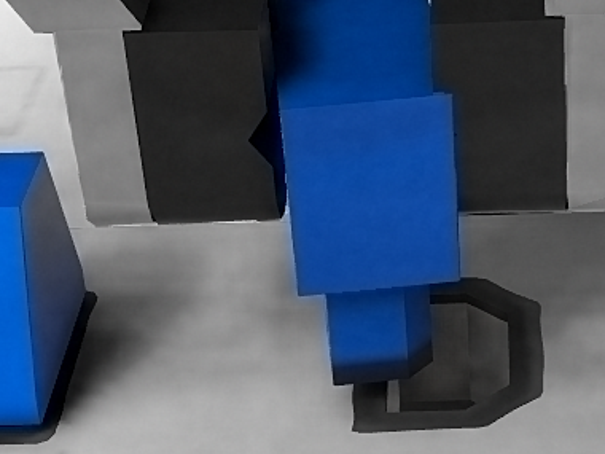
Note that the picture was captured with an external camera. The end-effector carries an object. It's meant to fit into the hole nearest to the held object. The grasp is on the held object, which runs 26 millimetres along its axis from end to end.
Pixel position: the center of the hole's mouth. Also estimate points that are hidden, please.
(448, 350)
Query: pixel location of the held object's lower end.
(375, 322)
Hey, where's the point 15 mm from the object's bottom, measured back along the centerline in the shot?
(364, 164)
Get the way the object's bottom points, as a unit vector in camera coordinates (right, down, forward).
[0.04, 0.82, 0.57]
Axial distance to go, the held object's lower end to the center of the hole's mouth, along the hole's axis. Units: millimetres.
3.1 mm
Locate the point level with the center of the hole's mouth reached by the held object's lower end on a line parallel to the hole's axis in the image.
(377, 354)
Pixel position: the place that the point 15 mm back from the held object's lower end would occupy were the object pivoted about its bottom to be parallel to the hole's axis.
(364, 158)
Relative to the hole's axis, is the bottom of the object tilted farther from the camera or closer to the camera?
Farther
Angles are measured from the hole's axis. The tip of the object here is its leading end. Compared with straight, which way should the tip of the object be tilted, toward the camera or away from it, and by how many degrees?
Toward the camera, 3.5°
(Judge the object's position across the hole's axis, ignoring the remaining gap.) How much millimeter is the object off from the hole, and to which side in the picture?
5.9 mm to the left
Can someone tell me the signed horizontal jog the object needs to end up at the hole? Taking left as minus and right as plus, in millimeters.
+5.9 mm
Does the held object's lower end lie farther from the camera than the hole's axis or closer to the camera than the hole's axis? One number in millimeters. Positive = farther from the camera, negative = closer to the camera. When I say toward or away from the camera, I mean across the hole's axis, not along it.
0.0
